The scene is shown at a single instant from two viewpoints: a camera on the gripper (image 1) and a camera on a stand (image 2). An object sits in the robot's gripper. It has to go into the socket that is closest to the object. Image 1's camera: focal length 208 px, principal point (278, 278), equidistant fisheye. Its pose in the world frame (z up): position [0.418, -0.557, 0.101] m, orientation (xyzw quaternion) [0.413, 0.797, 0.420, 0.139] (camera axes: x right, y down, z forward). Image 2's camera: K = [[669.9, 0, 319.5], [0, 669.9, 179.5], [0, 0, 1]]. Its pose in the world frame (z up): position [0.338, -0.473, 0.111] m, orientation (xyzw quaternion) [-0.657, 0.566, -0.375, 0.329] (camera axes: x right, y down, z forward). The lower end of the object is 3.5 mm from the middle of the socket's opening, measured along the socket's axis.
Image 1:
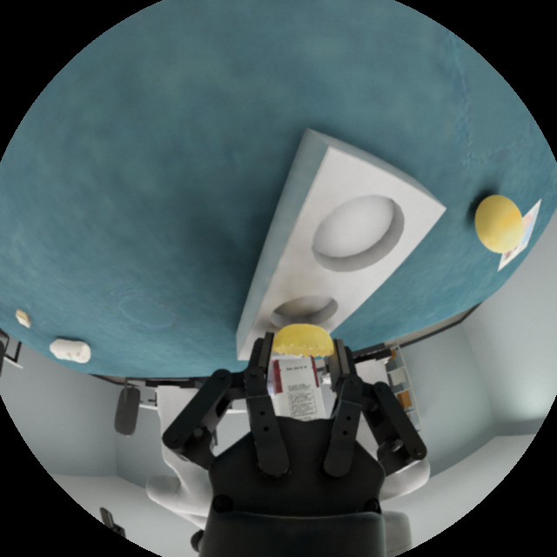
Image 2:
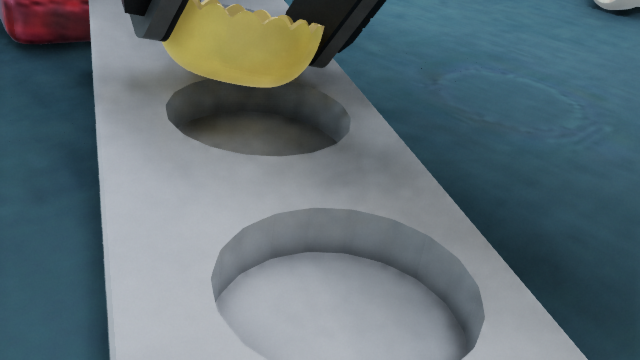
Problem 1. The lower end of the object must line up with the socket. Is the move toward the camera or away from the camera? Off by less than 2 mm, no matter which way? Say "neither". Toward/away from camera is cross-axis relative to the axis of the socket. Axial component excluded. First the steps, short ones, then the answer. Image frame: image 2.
Image 2: leading end at (229, 77), socket at (260, 111)
Image 1: leading end at (304, 328), socket at (304, 314)
Let g be the gap along the axis, d the offset away from image 2's camera, and s the offset to the right in image 2
s ≈ -9.1 mm
In image 2 it looks 8.9 mm out along the axis: 0.91 g + 0.42 d + 0.01 s = 8.9
In image 1 it looks -2.4 mm across the axis (right is positive): -0.67 d - 0.74 s = -2.4
Solving: g = 3.6 mm, d = 13.6 mm
Answer: toward
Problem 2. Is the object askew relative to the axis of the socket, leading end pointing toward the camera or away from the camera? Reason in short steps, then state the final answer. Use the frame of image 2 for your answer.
If it were straight, the object would be seen about 68° from end-on
It's seen about 83° from end-on
Its tail end leans 83 - 68 = 15° away from the camera, so its leading end points toward the camera
Answer: toward
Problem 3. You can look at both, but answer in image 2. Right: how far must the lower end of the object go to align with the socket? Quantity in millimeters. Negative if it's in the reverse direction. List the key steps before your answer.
Leading end at (229, 77), socket at (260, 111)
Gap along the axis ≈ 3.5 mm
Pushed straight in, it lands at (228, 88)
Its miss has a component of 32.7 px left
Scale that way ≈ 3.58 px/mm
Offset = 32.7 / 3.58 = 9.1 mm
Answer: 9.1
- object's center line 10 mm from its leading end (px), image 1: (303, 340)
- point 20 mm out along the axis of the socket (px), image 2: (265, 41)
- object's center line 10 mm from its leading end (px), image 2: (236, 42)
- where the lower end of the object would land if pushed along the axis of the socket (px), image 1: (303, 324)
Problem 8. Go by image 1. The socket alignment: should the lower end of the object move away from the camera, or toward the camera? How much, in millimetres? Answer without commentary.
16.4 mm toward
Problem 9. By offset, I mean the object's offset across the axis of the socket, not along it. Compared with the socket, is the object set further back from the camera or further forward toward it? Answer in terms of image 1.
Further back
